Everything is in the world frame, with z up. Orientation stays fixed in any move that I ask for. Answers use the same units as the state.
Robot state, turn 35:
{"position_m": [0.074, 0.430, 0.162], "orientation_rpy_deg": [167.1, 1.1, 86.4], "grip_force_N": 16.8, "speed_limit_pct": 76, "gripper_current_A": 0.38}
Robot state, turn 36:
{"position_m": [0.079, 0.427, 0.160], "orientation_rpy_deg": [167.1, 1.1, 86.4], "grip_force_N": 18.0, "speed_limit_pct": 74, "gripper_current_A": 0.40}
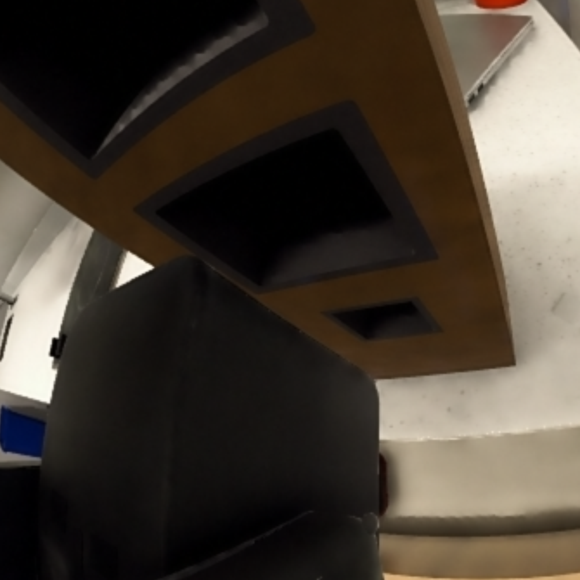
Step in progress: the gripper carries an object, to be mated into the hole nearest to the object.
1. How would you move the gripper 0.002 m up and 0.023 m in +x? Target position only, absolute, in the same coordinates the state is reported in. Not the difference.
[0.102, 0.427, 0.162]
